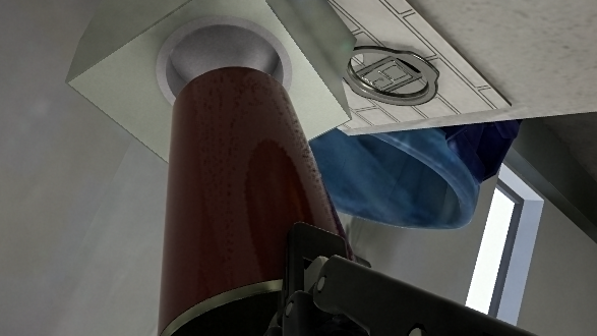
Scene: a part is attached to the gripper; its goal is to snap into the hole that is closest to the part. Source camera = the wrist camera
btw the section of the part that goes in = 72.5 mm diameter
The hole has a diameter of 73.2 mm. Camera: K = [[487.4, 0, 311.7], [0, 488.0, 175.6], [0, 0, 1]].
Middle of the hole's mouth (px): x=225, y=76
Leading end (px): x=233, y=114
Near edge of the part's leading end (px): x=232, y=64
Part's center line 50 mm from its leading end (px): x=243, y=176
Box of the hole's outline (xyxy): [165, 24, 283, 120]
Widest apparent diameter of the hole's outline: 118 px
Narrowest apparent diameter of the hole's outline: 95 px
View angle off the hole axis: 36°
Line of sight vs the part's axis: 40°
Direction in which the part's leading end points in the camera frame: [-0.21, -0.73, 0.65]
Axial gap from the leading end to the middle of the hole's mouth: 37 mm
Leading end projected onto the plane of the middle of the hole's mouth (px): x=232, y=76
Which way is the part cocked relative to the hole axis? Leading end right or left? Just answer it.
Left
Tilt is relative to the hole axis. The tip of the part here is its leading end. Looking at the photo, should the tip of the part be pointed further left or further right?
It should be pointed further right.
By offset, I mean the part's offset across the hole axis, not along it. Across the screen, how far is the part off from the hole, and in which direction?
4 mm to the right
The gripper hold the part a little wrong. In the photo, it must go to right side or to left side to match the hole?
Left side
